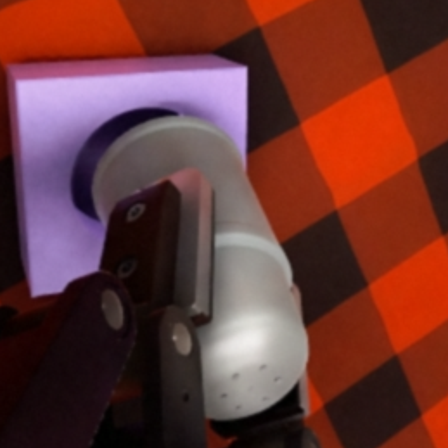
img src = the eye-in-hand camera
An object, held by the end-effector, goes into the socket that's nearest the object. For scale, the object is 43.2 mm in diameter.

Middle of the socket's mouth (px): (146, 180)
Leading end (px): (169, 180)
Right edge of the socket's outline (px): (216, 171)
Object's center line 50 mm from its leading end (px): (217, 305)
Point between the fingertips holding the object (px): (213, 233)
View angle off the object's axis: 36°
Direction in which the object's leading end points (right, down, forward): [-0.29, -0.49, 0.82]
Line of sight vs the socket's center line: 24°
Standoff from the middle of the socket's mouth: 8.0 mm
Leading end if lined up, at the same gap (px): (154, 188)
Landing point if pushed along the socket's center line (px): (160, 172)

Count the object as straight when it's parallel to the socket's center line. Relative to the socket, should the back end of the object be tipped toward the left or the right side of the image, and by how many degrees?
Toward the right side, 5 degrees

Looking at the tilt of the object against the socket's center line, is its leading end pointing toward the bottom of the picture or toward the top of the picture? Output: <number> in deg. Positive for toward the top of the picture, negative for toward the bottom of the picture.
16

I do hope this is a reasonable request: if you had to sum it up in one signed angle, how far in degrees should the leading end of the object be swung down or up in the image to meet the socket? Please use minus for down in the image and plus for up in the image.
-16°

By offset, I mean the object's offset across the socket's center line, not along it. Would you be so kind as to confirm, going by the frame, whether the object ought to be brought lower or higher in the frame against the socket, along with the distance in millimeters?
Lower, 1.8 mm

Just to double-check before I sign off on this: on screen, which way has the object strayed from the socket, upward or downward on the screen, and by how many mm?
Upward, 1.8 mm

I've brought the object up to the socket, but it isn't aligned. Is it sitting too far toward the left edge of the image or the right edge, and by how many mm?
The right edge, 4.3 mm
